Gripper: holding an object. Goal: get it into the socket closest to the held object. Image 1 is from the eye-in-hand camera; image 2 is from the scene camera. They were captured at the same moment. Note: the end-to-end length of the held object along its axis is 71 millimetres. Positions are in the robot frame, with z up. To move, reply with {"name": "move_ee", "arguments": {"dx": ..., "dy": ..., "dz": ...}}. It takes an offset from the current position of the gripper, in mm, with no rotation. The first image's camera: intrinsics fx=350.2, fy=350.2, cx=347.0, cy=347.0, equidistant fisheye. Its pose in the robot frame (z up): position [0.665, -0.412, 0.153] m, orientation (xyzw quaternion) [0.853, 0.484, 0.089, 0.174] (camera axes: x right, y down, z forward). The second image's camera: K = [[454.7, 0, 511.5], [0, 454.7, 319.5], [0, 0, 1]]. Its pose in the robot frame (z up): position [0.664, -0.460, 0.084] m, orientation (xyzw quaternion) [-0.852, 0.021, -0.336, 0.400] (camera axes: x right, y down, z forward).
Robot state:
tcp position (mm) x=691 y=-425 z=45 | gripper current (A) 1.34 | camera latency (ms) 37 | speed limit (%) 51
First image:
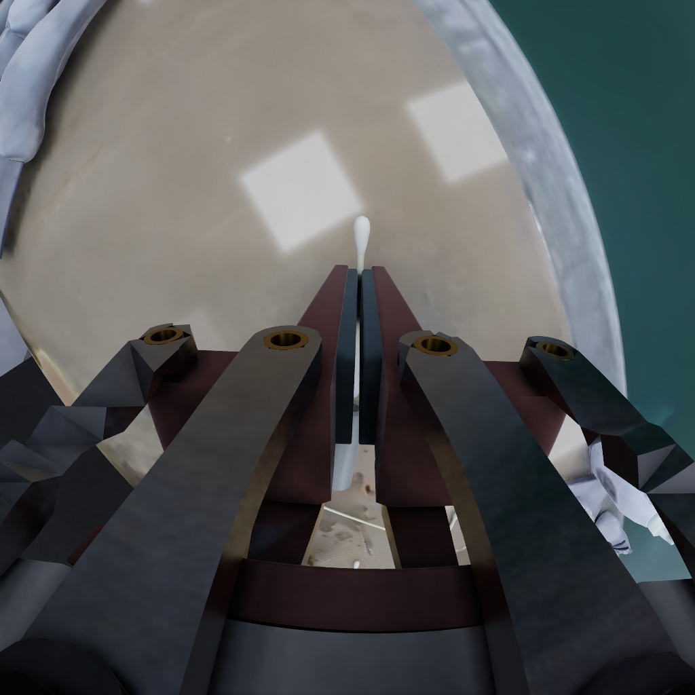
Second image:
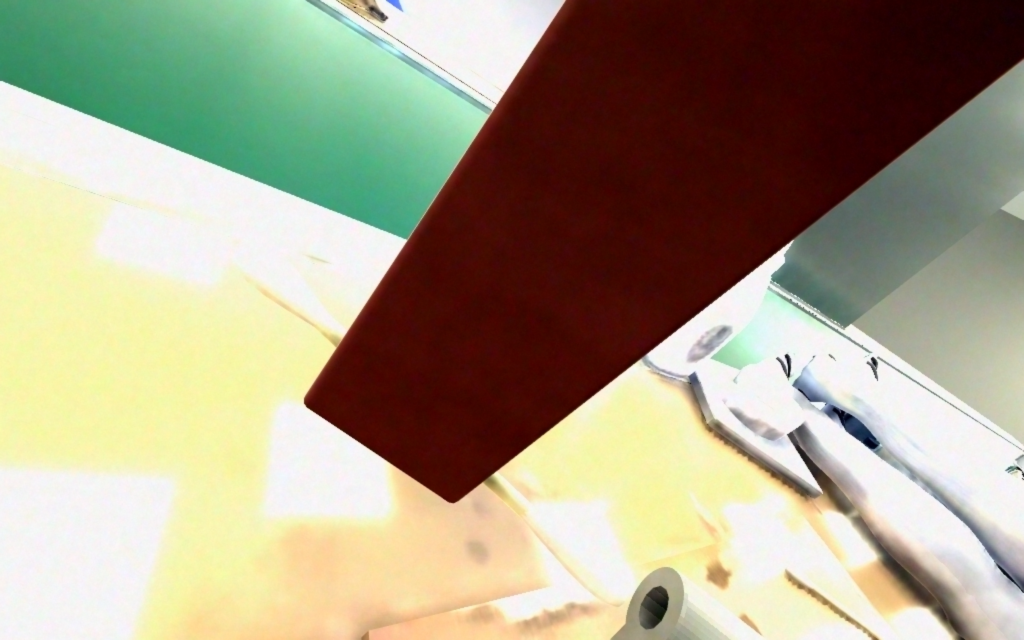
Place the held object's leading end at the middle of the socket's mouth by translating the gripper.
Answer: {"name": "move_ee", "arguments": {"dx": 2, "dy": -2, "dz": 3}}
